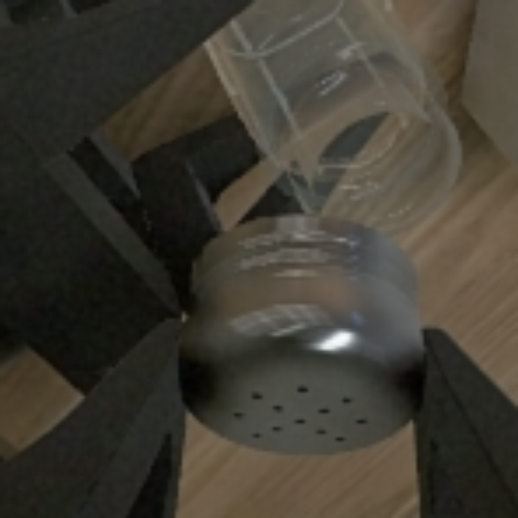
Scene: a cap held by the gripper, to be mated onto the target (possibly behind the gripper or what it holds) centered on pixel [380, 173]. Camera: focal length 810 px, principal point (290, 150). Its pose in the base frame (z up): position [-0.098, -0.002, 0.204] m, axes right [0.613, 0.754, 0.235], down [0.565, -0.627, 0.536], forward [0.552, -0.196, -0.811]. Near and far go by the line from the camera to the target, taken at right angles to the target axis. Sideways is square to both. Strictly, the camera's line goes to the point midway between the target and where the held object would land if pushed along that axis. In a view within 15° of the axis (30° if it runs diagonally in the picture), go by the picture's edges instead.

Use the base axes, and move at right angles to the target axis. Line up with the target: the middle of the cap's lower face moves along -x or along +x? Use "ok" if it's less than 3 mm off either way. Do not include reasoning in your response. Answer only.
+x
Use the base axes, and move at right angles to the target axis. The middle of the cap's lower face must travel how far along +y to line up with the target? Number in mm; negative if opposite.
+16.1
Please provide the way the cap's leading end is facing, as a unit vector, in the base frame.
[-0.01, 0.35, -0.94]
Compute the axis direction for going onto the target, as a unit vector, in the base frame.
[0.00, 0.00, -1.00]
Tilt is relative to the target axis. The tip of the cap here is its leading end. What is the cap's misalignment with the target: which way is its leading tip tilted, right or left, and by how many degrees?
Right, 19 degrees
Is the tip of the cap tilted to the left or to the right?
The tip is tilted to the right.
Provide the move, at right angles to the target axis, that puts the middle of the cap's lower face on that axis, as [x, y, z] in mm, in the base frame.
[10.9, 16.1, 0.0]
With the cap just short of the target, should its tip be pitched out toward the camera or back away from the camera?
Back away from the camera
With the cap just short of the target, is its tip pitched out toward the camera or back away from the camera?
Out toward the camera
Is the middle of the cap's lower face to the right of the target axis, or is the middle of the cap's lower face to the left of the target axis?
Left
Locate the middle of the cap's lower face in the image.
(304, 284)
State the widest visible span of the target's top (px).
172
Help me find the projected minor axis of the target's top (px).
131
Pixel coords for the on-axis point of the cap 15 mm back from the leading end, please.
(301, 377)
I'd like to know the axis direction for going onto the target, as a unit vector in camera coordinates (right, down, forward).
[-0.23, -0.54, 0.81]
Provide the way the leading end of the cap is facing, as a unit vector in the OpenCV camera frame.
[0.04, -0.73, 0.69]
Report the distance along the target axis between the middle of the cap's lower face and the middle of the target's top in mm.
22.2 mm
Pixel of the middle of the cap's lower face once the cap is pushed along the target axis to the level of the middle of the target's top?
(272, 197)
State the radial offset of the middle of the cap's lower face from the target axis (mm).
19.5
